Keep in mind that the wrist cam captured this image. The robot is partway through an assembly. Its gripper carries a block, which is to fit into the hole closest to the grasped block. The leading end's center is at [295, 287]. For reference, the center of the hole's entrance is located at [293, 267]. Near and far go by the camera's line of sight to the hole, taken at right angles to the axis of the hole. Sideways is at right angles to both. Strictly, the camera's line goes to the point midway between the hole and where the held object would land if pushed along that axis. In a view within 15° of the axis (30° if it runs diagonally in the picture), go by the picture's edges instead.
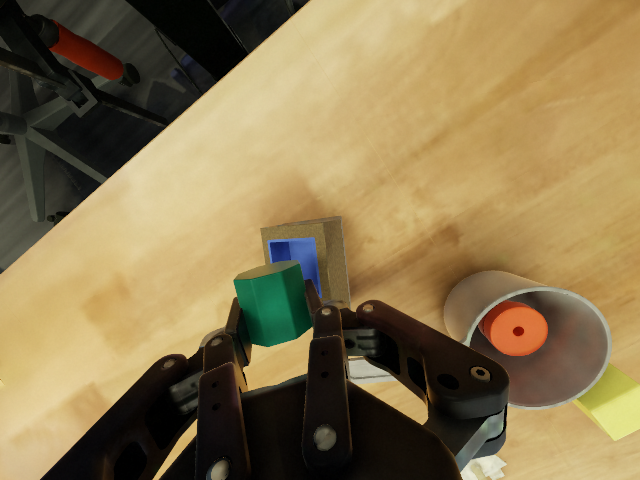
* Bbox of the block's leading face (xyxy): [279, 259, 312, 316]
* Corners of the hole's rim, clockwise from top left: [269, 242], [312, 240], [319, 295], [276, 291]
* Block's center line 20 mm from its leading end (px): [273, 300]
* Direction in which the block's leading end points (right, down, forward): [0.58, -0.21, 0.79]
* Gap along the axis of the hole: 1.59 cm
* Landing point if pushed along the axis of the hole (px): [309, 280]

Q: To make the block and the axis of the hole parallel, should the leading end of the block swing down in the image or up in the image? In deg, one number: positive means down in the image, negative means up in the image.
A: 1

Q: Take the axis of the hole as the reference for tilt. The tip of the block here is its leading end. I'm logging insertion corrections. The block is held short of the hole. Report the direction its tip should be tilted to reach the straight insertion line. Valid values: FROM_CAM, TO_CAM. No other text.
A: FROM_CAM

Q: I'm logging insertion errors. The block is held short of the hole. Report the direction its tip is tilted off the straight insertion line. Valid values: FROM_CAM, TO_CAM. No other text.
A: TO_CAM

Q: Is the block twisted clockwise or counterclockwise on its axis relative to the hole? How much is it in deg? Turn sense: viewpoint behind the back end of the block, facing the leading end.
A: 5 degrees counterclockwise

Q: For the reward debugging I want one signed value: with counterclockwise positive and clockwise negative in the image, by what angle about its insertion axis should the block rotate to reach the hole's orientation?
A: -5°

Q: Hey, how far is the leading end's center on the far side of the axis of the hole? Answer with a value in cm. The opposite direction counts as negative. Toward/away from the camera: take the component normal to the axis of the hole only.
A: -0.84

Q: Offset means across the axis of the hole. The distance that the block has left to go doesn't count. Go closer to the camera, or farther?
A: Farther.

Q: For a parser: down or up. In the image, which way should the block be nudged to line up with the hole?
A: up

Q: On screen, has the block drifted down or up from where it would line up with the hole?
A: Down
